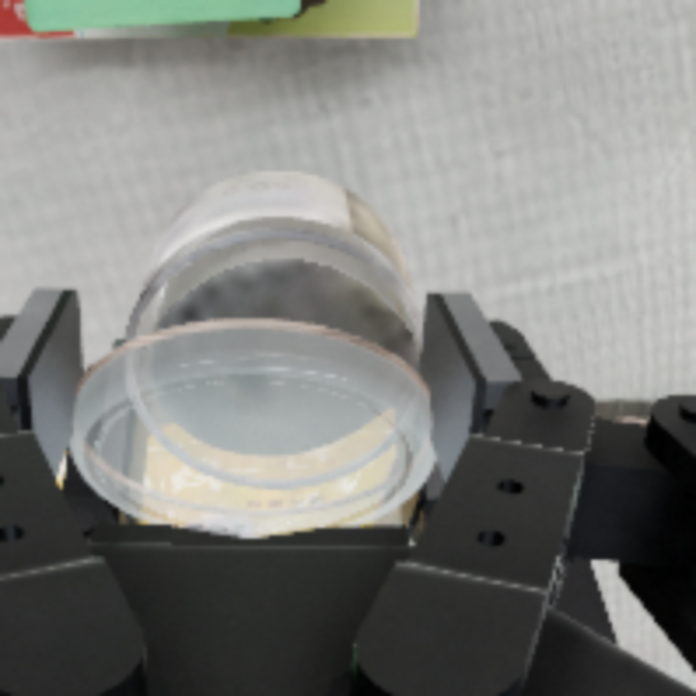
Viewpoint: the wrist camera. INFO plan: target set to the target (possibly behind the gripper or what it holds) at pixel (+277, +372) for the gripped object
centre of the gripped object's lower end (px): (253, 429)
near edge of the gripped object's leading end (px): (250, 316)
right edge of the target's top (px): (434, 370)
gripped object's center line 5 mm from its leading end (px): (253, 454)
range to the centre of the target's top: 18.1 cm
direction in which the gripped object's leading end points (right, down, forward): [0.02, -0.70, 0.71]
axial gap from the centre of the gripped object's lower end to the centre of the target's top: 18.3 mm
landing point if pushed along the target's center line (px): (255, 372)
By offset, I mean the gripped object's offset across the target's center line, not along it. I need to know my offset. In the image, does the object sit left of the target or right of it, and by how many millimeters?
Left of it, 4.3 mm
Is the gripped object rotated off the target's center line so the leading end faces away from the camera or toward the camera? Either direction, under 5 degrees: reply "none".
toward
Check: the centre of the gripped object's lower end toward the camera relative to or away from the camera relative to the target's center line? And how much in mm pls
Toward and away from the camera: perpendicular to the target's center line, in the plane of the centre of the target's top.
toward, 0.1 mm
